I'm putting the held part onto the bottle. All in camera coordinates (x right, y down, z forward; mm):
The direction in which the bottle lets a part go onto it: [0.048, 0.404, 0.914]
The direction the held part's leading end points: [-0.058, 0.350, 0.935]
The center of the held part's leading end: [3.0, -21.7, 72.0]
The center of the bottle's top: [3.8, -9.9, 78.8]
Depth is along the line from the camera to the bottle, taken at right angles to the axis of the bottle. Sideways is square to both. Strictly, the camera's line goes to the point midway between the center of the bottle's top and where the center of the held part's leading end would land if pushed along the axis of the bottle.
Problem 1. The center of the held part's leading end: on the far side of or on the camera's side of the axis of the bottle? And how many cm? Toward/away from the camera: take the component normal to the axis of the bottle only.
0.80 cm to the far side
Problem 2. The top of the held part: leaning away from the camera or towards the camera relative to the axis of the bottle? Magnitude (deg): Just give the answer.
3.3° towards
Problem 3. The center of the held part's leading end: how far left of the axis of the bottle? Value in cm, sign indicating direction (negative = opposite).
0.03
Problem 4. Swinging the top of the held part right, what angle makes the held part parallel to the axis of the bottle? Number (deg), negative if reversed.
-6.1
